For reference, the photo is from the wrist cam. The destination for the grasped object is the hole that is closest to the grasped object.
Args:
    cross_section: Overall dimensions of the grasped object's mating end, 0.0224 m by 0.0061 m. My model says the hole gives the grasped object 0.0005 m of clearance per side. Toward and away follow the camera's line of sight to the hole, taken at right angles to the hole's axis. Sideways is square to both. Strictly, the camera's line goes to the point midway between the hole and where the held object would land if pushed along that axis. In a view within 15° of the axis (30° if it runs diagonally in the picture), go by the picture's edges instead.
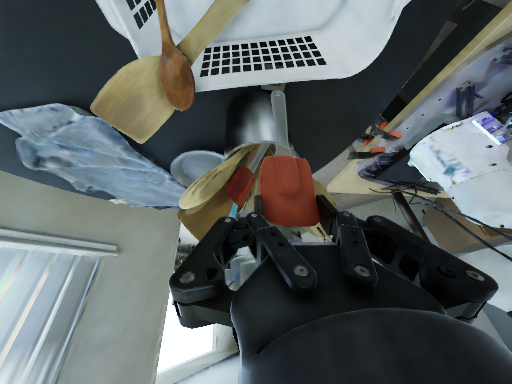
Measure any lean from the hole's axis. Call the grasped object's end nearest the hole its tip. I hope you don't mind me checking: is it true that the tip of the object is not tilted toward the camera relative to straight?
Yes
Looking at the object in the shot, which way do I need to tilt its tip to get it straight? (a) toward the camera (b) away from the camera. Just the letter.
a
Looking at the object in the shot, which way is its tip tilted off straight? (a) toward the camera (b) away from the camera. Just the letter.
b
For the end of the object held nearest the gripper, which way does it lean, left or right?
left
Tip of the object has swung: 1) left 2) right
2
